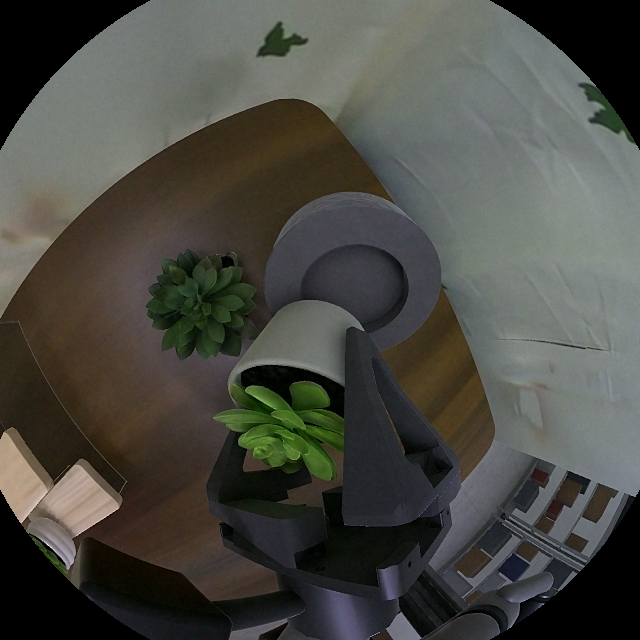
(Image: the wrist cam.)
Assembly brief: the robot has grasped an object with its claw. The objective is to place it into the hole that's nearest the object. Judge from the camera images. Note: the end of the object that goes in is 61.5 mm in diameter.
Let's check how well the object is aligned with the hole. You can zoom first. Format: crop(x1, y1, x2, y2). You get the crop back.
crop(130, 150, 470, 490)
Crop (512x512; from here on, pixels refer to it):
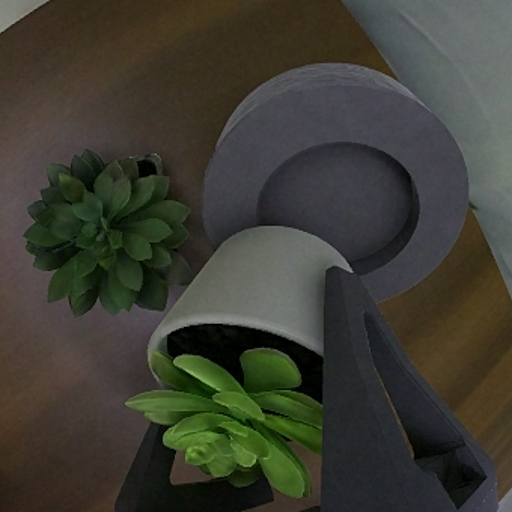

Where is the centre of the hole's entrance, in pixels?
(339, 219)

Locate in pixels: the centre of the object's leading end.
(282, 285)

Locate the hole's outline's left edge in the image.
(256, 224)

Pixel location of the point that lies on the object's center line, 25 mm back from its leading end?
(268, 332)

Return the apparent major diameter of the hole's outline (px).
165

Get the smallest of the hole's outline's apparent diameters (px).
136

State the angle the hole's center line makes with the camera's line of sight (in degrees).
35

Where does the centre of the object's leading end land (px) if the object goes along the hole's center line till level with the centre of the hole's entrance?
(283, 272)

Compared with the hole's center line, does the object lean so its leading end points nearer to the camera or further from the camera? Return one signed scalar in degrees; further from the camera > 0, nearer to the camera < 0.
3

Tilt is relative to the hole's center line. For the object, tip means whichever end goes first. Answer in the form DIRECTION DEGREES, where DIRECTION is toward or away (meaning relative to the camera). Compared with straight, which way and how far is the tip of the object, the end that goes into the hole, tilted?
away 3

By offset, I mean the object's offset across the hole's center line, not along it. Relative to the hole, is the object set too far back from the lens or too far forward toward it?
Too far back from the lens, 25 mm.

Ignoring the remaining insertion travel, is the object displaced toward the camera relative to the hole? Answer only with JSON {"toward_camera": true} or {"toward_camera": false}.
{"toward_camera": false}

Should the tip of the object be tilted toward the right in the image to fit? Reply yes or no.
no

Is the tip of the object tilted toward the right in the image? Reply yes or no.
yes

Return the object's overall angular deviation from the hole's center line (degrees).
11
